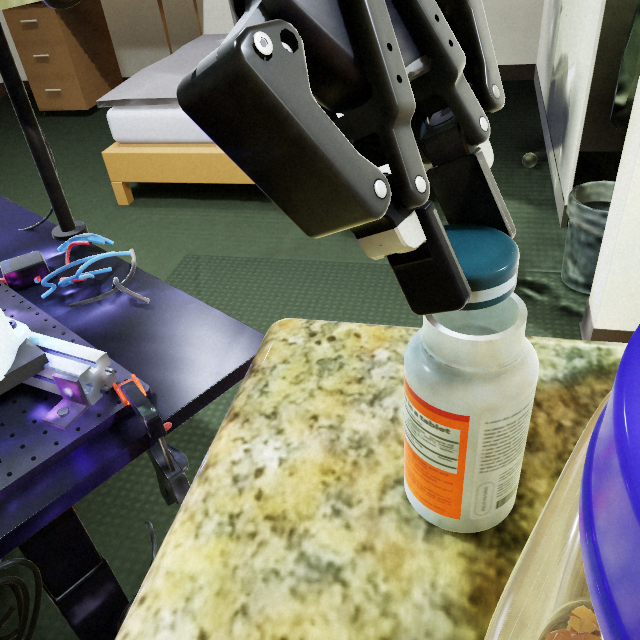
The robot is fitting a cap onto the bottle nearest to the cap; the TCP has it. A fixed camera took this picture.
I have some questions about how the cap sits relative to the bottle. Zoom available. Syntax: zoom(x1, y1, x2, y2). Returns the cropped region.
zoom(350, 170, 570, 390)
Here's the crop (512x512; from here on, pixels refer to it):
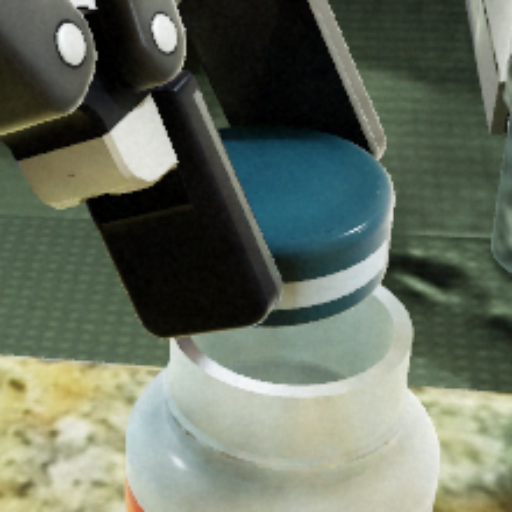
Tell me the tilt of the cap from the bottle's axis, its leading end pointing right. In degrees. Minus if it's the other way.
1
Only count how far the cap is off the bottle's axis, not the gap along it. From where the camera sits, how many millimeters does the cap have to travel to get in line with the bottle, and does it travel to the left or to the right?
5.4 mm, to the right
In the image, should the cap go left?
No
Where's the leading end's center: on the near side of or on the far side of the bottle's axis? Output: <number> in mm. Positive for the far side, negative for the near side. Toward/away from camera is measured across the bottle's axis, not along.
10.2
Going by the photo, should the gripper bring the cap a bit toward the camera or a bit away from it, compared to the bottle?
A bit toward the camera, 10.2 mm.
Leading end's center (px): (258, 257)
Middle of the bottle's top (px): (289, 322)
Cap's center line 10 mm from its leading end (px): (261, 202)
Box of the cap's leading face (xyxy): [135, 194, 386, 329]
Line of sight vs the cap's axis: 57°
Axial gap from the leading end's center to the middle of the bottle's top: 5.1 mm
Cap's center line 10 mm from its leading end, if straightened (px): (262, 202)
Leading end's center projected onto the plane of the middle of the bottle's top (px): (256, 283)
